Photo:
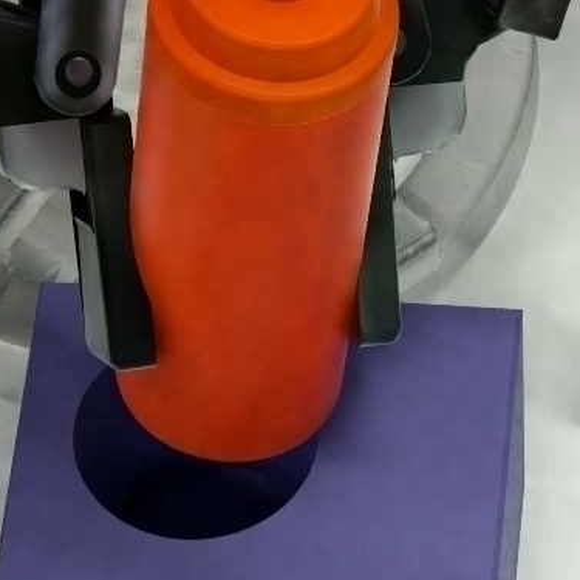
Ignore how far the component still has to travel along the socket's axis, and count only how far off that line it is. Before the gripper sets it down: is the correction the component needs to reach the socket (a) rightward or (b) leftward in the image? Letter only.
b
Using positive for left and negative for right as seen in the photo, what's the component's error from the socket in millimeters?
-5.9 mm
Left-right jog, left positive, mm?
5.9 mm
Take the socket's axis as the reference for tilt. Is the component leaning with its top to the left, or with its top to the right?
Top to the right
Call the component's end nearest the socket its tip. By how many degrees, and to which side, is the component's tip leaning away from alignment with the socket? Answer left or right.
8 degrees, left
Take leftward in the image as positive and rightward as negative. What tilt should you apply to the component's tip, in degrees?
-8°
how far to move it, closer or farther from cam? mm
closer, 8.6 mm
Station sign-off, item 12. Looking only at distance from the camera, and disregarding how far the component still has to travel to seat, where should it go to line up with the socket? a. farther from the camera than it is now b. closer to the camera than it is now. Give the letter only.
b
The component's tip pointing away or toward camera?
toward
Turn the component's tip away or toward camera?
away
